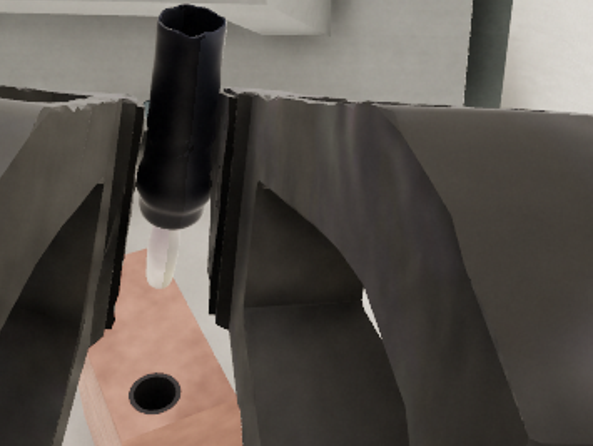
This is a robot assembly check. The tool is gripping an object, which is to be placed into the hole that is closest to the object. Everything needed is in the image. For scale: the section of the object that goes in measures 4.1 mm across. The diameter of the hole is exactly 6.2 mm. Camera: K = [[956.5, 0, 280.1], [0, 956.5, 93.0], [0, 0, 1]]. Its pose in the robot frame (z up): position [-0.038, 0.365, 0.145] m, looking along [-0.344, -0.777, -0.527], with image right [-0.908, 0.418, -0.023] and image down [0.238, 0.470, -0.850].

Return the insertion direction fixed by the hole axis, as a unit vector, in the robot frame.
[0.00, 0.00, -1.00]
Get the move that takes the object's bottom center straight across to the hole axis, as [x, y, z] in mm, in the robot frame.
[2.4, -0.7, 0.0]
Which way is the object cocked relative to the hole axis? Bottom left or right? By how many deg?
8 deg left
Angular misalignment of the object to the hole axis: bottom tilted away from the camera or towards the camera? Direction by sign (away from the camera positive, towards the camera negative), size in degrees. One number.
10
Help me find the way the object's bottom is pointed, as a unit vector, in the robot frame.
[0.09, -0.20, -0.98]
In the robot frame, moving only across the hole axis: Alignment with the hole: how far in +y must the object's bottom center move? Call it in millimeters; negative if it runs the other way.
-0.7
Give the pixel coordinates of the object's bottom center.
(159, 281)
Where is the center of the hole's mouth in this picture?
(154, 393)
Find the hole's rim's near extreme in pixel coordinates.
(156, 410)
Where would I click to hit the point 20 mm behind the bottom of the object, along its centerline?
(170, 176)
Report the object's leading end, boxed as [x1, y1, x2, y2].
[145, 270, 172, 292]
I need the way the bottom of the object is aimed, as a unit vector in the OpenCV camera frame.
[-0.15, 0.76, 0.64]
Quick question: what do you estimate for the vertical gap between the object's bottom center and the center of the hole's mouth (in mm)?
21.3
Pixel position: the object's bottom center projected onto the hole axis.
(140, 283)
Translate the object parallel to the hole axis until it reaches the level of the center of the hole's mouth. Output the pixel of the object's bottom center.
(172, 390)
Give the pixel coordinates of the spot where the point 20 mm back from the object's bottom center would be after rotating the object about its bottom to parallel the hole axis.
(144, 159)
